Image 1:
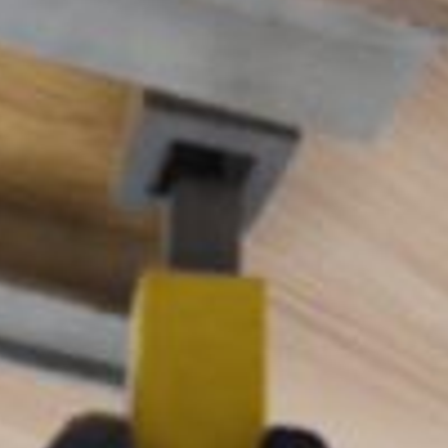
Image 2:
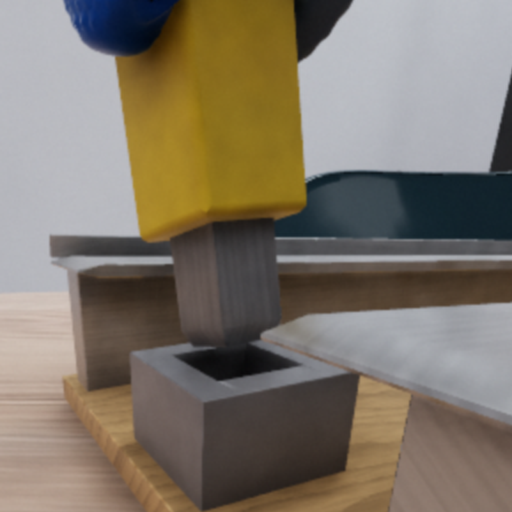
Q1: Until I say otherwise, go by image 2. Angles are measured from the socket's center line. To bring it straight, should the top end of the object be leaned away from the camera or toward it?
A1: Lean it 9 degrees toward the camera.

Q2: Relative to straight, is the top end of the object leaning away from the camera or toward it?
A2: It leans 9 degrees away from the camera.

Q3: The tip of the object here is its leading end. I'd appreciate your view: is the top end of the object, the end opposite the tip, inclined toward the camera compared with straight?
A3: No

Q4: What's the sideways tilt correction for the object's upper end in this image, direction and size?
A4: Right, 8°

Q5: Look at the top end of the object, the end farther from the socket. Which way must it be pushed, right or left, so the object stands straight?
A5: Right

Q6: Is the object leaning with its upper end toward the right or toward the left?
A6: Its upper end is leaning toward the left.
